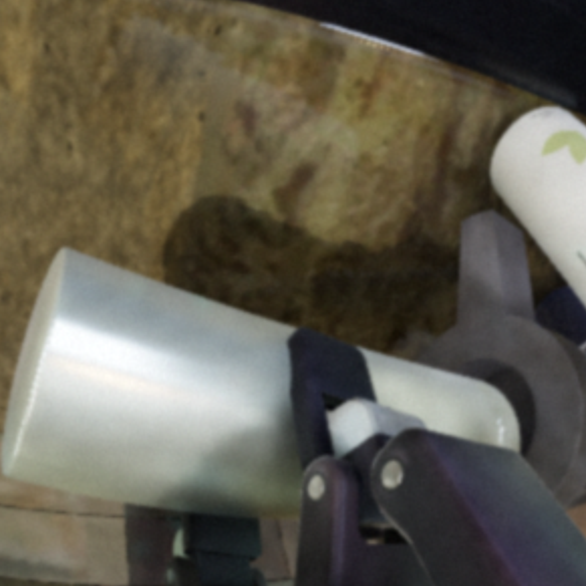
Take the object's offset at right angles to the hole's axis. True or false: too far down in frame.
True
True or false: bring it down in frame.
False
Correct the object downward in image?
No
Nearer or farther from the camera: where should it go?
farther
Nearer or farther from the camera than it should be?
nearer
